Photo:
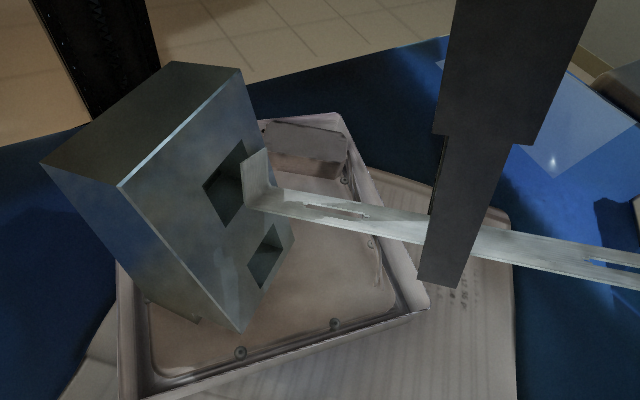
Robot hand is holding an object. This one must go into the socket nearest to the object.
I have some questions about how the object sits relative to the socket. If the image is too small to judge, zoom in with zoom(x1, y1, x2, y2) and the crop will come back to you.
zoom(180, 50, 470, 340)
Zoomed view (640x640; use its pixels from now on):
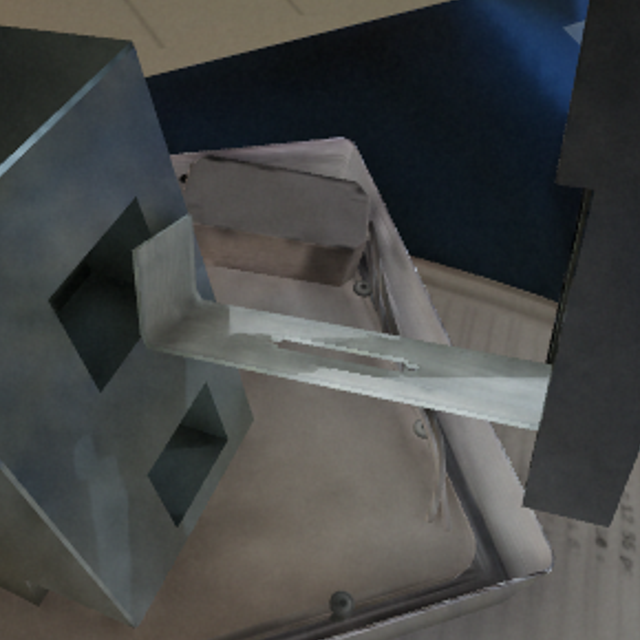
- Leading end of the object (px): (165, 278)
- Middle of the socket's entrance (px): (118, 296)
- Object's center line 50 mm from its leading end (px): (448, 329)
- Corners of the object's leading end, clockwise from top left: (132, 250), (188, 213), (193, 302), (141, 347)
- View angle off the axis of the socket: 55°
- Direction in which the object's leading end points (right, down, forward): [-0.94, -0.18, 0.29]
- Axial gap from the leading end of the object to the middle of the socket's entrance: 2.6 mm
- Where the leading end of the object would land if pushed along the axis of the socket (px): (153, 275)
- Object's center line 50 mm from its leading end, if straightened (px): (441, 346)
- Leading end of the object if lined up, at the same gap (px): (130, 299)
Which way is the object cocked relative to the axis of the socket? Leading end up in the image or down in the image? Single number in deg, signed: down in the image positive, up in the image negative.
3
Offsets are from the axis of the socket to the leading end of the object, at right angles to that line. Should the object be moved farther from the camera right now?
No
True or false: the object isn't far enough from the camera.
False
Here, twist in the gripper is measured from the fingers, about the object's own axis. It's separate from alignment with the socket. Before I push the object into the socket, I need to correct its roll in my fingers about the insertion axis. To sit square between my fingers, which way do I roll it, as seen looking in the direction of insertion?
Counterclockwise
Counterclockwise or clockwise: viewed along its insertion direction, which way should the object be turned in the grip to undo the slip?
It should be turned counterclockwise in the grip.
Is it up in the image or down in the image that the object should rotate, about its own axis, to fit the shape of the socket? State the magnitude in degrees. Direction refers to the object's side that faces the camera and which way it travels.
Down, 22°
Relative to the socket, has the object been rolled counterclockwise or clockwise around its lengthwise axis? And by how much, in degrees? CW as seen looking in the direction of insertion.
Clockwise, 22°
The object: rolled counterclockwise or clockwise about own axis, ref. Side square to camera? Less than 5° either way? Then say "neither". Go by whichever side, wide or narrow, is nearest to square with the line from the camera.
Counterclockwise
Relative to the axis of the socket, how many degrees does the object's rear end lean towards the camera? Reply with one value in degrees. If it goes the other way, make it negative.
-4
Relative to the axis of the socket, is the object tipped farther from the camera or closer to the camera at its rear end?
Farther
